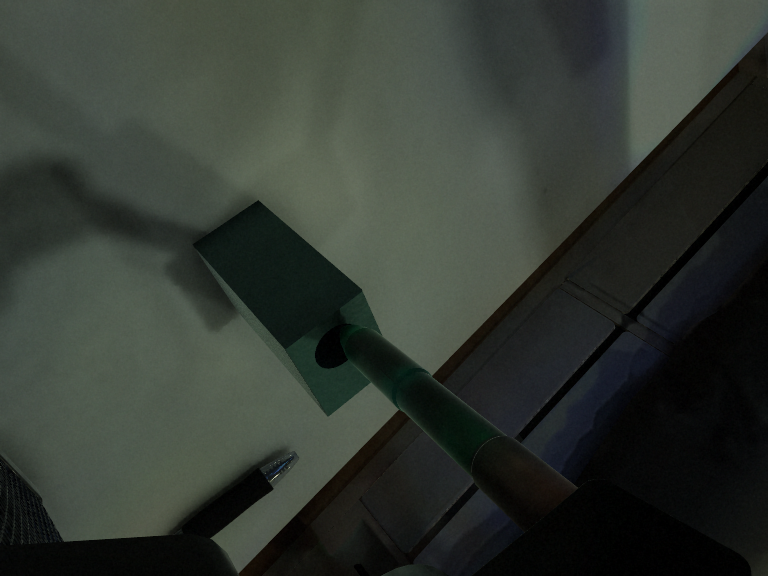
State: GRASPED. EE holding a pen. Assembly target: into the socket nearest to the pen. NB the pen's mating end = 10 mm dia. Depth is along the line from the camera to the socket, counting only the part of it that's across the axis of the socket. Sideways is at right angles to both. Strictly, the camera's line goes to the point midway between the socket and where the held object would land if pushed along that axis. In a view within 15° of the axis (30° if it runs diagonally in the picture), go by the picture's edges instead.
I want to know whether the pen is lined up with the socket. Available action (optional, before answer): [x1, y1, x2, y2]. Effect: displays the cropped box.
[300, 290, 480, 470]
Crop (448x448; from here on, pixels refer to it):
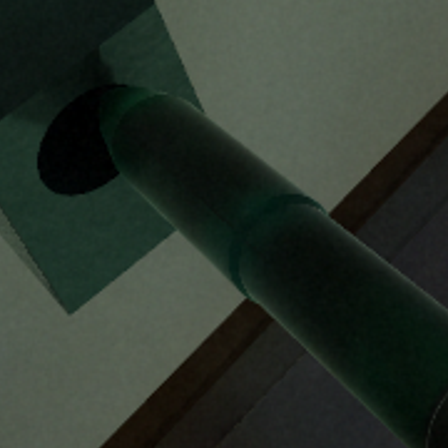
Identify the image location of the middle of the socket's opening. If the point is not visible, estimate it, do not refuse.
[94, 140]
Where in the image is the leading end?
[112, 101]
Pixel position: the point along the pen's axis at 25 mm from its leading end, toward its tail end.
[203, 180]
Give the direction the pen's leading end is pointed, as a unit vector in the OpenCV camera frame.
[-0.40, -0.24, 0.89]
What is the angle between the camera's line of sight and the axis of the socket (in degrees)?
49.4
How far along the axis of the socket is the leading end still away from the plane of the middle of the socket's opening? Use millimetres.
1.5 mm
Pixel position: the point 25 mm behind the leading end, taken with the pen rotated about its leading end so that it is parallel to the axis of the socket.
[251, 236]
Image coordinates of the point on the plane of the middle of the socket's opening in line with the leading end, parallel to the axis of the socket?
[104, 94]
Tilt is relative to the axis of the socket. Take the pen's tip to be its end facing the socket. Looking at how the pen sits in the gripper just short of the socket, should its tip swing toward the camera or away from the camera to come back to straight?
Its tip should swing 22.0° toward the camera.
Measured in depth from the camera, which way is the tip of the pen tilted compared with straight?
Away from the camera
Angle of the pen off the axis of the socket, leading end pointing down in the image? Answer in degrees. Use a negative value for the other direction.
+1.1
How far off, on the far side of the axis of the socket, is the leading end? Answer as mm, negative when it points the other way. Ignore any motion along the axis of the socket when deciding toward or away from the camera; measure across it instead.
-4.2
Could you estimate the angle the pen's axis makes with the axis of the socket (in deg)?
22.0
